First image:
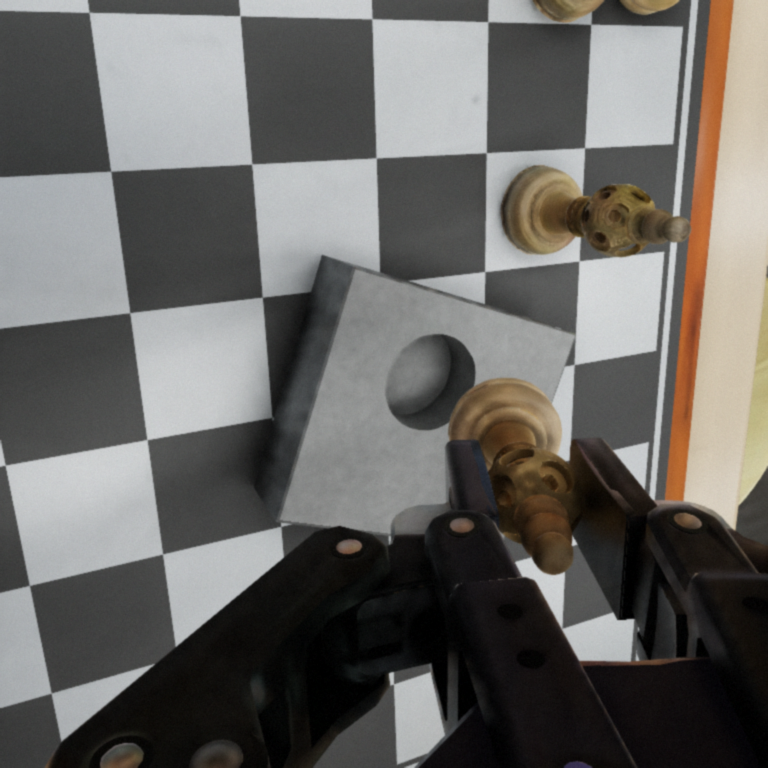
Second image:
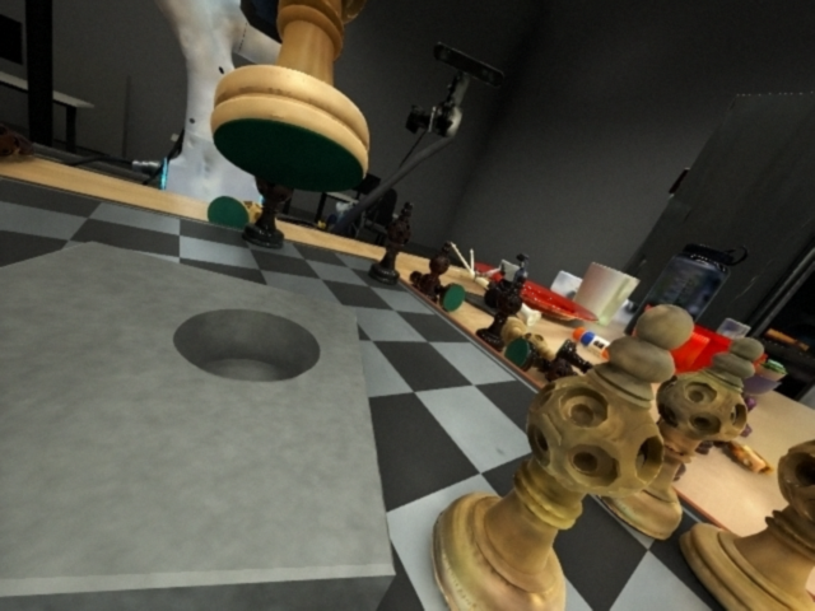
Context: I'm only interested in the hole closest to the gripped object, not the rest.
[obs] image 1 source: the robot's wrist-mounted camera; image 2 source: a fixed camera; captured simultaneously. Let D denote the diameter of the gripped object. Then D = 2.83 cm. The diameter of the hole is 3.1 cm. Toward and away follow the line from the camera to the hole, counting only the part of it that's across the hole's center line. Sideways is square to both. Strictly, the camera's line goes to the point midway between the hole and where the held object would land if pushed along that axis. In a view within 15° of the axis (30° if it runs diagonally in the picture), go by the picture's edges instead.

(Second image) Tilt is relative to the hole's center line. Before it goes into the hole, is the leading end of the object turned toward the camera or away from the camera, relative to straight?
toward
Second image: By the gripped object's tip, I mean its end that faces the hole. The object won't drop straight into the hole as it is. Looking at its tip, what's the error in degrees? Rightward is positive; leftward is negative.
+6°
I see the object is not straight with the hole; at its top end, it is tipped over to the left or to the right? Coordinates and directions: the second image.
It is tipped to the left.
